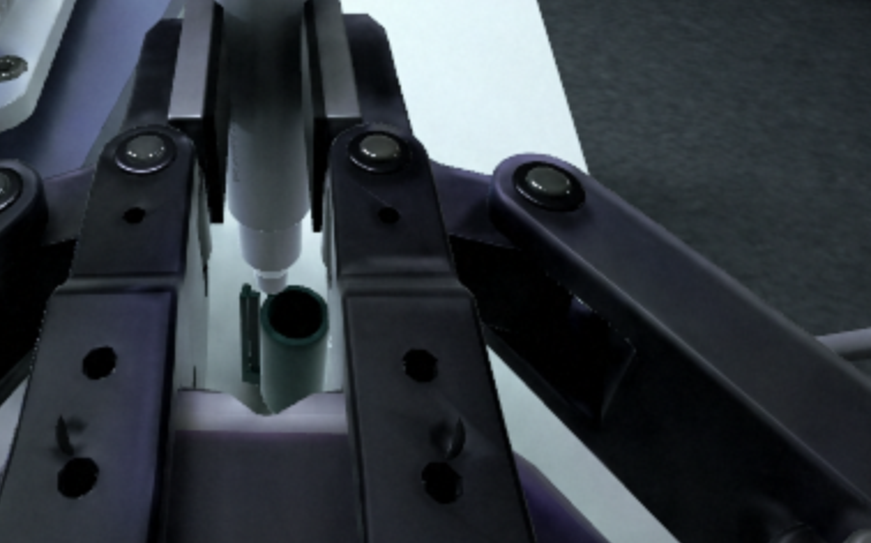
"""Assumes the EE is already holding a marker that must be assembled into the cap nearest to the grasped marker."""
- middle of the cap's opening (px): (295, 313)
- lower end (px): (272, 293)
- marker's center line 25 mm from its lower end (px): (269, 216)
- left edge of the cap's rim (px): (267, 313)
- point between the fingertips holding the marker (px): (263, 32)
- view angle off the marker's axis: 37°
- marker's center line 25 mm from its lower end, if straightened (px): (271, 216)
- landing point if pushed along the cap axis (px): (272, 337)
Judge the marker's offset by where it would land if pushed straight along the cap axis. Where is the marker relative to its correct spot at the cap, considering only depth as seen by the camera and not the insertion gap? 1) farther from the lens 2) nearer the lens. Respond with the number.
2
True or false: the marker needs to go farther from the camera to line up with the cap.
True
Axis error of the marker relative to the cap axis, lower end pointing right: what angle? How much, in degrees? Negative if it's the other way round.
+1
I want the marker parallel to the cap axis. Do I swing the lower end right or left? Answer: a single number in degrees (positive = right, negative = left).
-1
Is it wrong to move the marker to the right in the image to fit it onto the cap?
No
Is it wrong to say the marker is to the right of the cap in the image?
Yes
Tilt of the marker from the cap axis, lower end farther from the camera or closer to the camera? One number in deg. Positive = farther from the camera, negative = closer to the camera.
0
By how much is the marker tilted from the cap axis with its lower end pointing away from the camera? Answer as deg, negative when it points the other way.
0
